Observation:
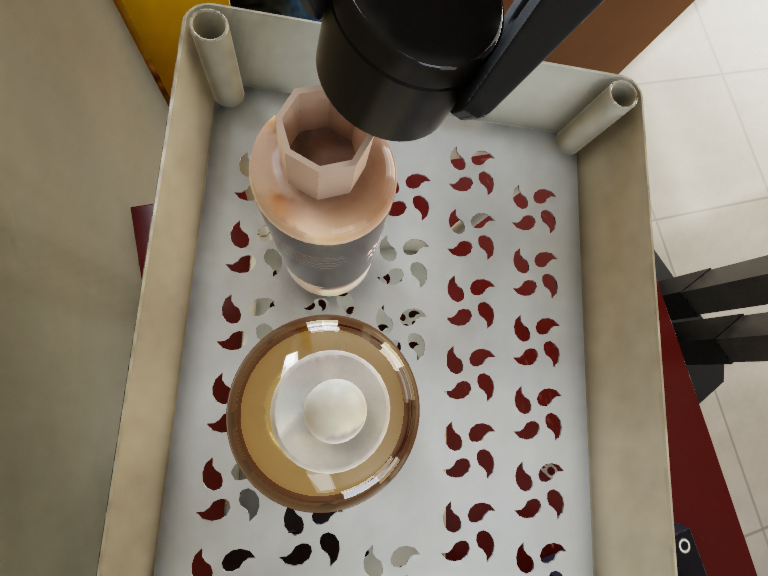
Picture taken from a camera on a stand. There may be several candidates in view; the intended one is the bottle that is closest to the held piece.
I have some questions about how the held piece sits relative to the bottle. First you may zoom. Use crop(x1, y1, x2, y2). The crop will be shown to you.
crop(180, 0, 530, 350)
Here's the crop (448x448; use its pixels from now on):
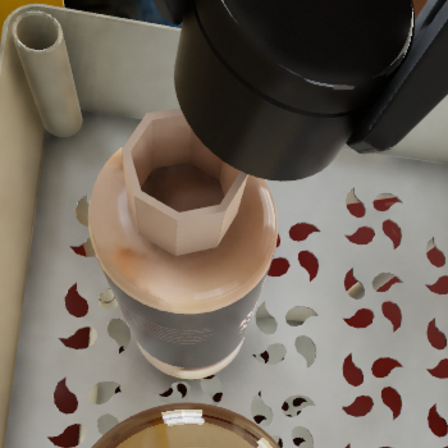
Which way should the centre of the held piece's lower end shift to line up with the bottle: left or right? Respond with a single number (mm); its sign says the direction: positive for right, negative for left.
-10.5
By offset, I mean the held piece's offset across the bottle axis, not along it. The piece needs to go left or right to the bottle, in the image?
Left
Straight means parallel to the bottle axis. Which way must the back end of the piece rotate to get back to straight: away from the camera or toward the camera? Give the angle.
Toward the camera, 2°
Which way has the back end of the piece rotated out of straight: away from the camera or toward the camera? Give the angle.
Away from the camera, 2°
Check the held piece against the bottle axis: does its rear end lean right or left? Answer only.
Right
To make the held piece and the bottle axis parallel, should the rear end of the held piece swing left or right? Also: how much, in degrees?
10 degrees left
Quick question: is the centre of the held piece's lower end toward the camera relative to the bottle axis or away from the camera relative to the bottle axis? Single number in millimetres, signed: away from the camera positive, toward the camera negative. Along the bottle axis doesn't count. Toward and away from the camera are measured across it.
+1.4
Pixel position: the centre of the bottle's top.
(186, 161)
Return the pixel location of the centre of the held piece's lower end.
(265, 95)
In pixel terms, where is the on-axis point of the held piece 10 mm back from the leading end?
(293, 43)
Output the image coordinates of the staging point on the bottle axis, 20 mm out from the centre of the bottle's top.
(191, 80)
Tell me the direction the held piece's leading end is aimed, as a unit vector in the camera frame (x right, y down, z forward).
[-0.33, 0.19, 0.92]
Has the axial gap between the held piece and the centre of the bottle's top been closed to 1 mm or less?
No
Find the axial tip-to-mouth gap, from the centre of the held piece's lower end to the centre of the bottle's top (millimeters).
18.9
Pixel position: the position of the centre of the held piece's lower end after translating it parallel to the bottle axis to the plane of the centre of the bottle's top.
(246, 167)
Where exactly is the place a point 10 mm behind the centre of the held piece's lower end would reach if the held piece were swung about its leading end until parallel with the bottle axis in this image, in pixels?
(280, 41)
